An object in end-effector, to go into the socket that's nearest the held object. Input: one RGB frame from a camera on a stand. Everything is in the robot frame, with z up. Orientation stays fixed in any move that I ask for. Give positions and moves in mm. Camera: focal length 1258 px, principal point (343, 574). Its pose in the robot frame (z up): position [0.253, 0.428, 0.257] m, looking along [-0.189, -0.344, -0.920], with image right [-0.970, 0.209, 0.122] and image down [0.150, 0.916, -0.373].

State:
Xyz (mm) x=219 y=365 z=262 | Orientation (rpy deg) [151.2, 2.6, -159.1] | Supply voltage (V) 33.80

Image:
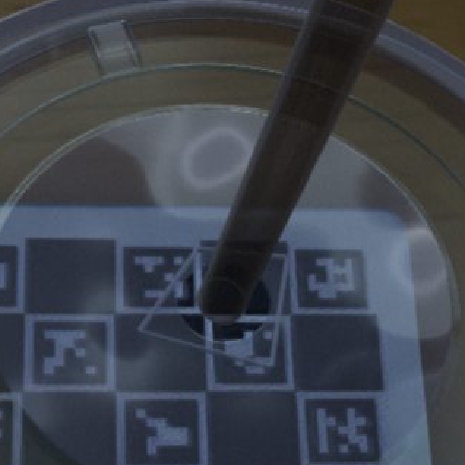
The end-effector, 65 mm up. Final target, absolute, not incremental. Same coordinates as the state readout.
x=219 y=365 z=327
